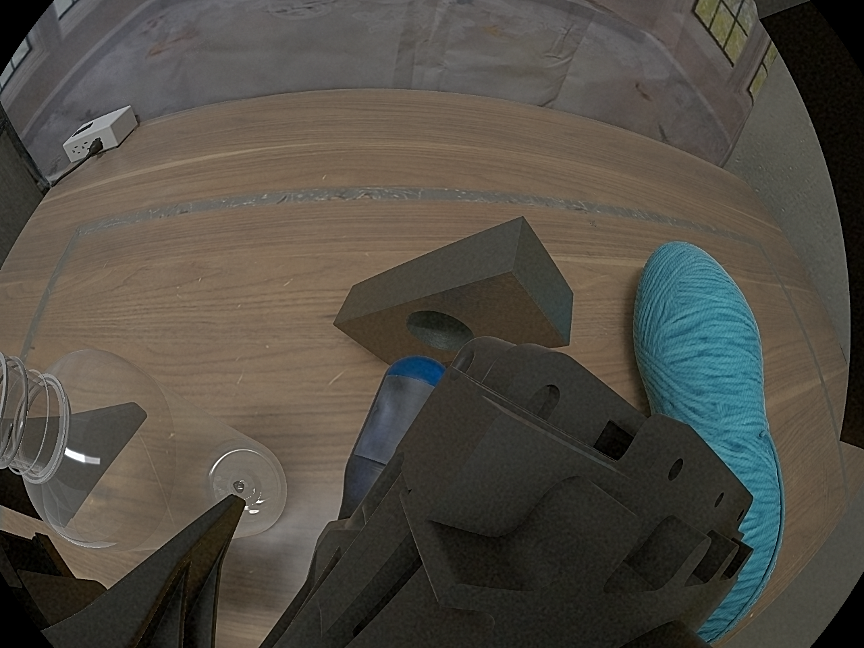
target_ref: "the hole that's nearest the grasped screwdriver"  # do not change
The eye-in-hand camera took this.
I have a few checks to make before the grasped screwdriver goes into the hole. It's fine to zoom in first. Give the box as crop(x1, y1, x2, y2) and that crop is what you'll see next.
crop(350, 250, 570, 470)
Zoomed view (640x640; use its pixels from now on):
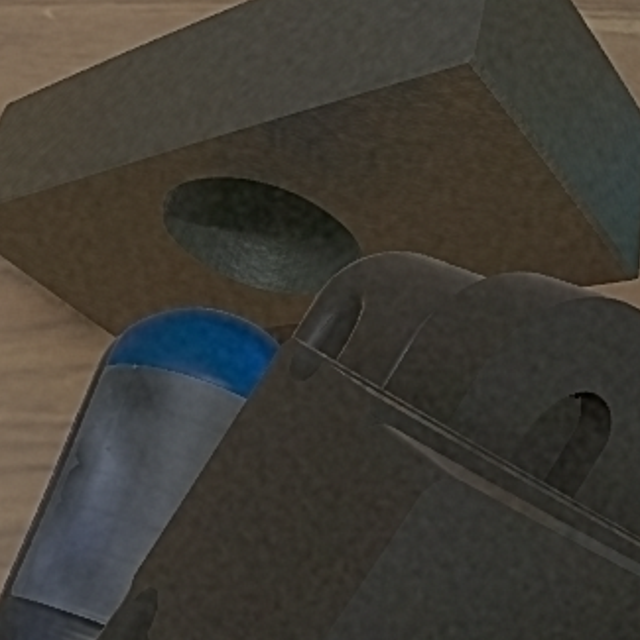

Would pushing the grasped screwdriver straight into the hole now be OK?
Yes. It's lined up and straight, so push it straight in.
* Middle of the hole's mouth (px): (260, 240)
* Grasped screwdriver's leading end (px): (229, 328)
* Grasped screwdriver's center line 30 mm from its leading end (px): (165, 500)
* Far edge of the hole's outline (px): (245, 284)
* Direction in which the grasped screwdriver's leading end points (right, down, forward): [0.31, -0.81, 0.50]

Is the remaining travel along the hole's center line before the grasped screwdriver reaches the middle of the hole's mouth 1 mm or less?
No
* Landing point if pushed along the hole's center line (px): (259, 240)
